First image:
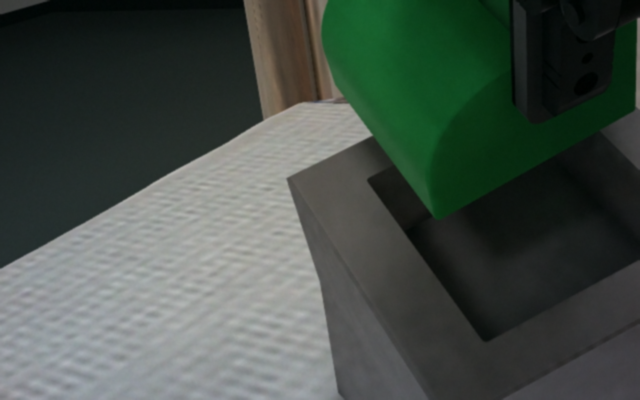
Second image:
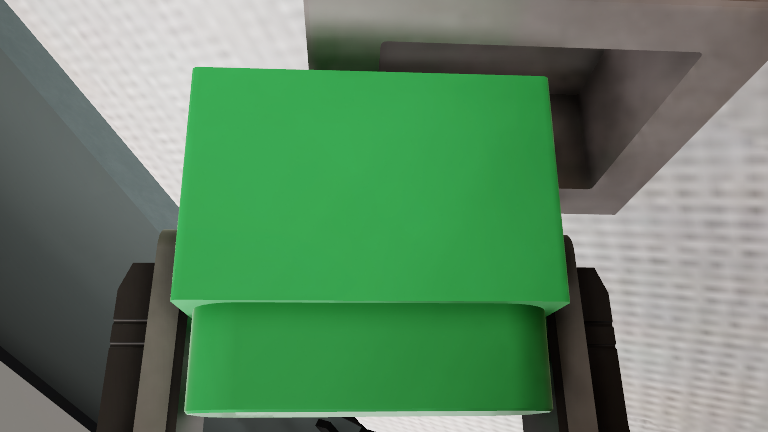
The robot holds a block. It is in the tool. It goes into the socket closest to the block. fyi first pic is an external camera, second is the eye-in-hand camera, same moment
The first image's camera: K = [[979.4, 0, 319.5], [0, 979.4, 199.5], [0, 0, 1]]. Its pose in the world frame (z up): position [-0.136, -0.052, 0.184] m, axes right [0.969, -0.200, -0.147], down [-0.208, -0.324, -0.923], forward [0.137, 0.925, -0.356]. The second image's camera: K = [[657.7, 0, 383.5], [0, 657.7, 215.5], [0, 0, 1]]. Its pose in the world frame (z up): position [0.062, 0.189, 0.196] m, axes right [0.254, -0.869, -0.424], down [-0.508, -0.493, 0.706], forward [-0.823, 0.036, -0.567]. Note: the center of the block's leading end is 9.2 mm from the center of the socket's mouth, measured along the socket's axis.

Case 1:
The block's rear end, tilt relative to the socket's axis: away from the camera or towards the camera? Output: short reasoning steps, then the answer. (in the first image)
Leading end at (476, 94)
30 mm back along its center line: (463, 18)
If it were straight, that would be at (469, 14)
The difference has a component of 3.4 px towards the camera
At about 2.58 px/mm, that's 3.4 / 2.58 = 1.3 mm
Its rear end leans asin(1.3 / 30) = 2° that way, so its leading end points away from the camera
So: Towards

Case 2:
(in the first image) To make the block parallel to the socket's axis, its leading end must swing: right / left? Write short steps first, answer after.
Leading end at (476, 94)
30 mm back along its center line: (463, 18)
If it were straight, that would be at (469, 14)
The difference has a component of 6.7 px left
At about 3.9 px/mm, that's 6.7 / 3.9 = 1.7 mm
Its rear end leans asin(1.7 / 30) = 3° that way, so its leading end points right
So: Left

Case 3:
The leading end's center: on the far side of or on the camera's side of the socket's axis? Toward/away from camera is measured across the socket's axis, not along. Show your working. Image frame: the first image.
The first image: leading end at (476, 94), socket at (522, 202)
The second image: leading end at (366, 146), socket at (507, 129)
Let g be the gap along the axis, d the offset away from the first image's camera, and s the offset to the right in the first image
s ≈ -10.6 mm
In the first image it looks 30.8 mm out along the axis: 0.62 g + 0.79 d + 0.03 s = 30.8
In the second image it looks 0.3 mm out along the axis: 0.87 g - 0.35 d - 0.35 s = 0.3
Solving: g = 9.1 mm, d = 32.3 mm
So: Far side

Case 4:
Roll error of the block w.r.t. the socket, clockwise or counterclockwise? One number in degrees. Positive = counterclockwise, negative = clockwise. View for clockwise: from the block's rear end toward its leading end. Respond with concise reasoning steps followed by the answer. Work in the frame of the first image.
Across its leading end, its midline runs from (381, 147) to (569, 43)
Matched to the socket, that would run from (381, 147) to (568, 43)
So it's rolled about 0°
So: 0

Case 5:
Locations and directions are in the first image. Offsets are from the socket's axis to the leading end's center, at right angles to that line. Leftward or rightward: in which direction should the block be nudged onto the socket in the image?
Rightward

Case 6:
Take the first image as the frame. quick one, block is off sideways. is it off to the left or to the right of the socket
to the left

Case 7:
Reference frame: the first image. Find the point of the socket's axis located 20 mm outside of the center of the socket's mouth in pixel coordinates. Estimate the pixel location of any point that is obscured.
(520, 153)

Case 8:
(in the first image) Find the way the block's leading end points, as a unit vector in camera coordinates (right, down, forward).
[0.24, 0.58, 0.78]

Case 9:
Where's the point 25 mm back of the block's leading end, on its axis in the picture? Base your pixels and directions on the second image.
(366, 257)

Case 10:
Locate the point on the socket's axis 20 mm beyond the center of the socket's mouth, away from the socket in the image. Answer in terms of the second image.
(513, 207)

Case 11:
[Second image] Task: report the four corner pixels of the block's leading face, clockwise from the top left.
(190, 66), (549, 76), (478, 197), (241, 194)

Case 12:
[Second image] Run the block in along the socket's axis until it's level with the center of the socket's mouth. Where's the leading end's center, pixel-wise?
(366, 110)

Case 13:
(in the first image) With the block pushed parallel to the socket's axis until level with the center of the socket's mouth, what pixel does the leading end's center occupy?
(478, 117)

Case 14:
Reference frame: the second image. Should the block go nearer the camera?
No

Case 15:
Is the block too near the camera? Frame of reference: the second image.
Yes
